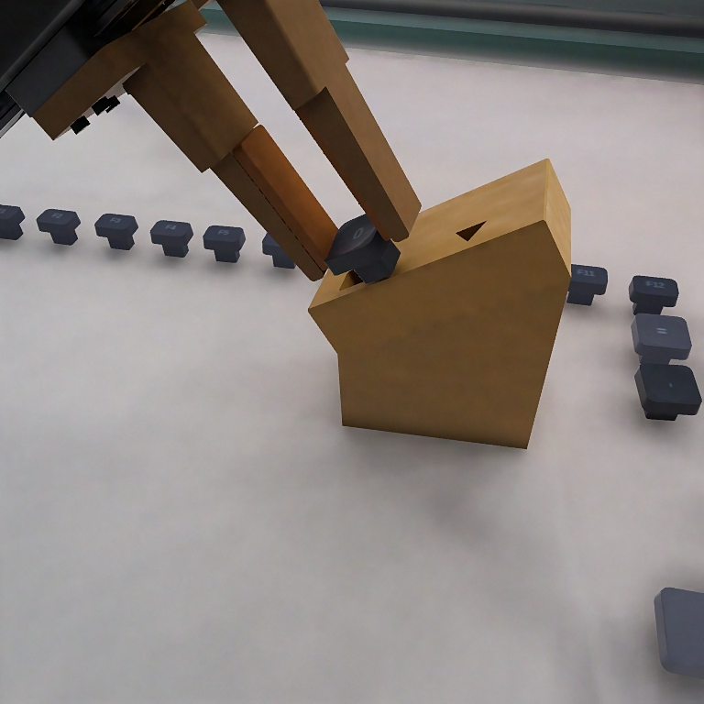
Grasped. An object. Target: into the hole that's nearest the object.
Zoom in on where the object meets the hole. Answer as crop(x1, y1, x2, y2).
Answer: crop(310, 190, 450, 330)
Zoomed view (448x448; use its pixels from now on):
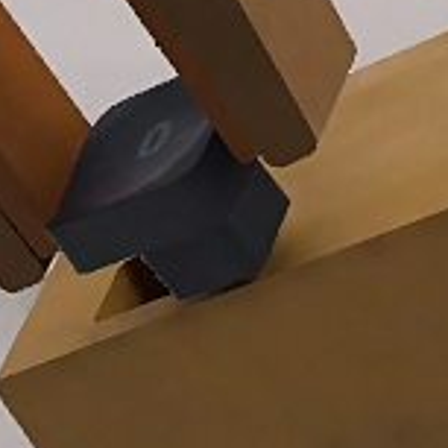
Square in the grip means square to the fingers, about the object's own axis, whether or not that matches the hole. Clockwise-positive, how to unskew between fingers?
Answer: -7.3°
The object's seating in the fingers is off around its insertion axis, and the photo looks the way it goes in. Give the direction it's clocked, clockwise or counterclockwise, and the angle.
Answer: clockwise, 7.3°
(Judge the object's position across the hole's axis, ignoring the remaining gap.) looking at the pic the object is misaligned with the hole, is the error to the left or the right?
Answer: to the right
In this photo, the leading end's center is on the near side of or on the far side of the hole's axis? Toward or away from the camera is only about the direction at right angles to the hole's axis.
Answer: Near side
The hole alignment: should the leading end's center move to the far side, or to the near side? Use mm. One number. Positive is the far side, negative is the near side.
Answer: +8.0
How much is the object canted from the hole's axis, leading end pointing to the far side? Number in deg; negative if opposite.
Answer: +3.9
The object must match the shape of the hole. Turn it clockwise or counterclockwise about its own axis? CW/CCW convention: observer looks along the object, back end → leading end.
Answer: Counterclockwise
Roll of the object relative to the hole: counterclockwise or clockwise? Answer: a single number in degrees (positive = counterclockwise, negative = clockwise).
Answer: -10.0
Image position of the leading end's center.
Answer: (233, 249)
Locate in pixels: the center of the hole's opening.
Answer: (155, 273)
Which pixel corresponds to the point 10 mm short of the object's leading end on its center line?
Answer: (156, 155)
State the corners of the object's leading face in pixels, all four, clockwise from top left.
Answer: (207, 228), (293, 196), (261, 272), (174, 303)
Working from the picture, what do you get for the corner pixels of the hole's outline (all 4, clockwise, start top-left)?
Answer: (121, 262), (218, 223), (192, 286), (91, 325)
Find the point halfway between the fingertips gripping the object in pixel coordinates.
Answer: (173, 169)
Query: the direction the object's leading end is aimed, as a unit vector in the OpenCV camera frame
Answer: [0.59, 0.64, 0.49]
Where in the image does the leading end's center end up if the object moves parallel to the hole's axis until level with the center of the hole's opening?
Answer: (242, 263)
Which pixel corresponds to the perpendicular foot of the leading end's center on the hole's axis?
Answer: (146, 260)
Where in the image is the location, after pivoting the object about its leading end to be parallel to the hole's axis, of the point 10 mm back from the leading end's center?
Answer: (168, 142)
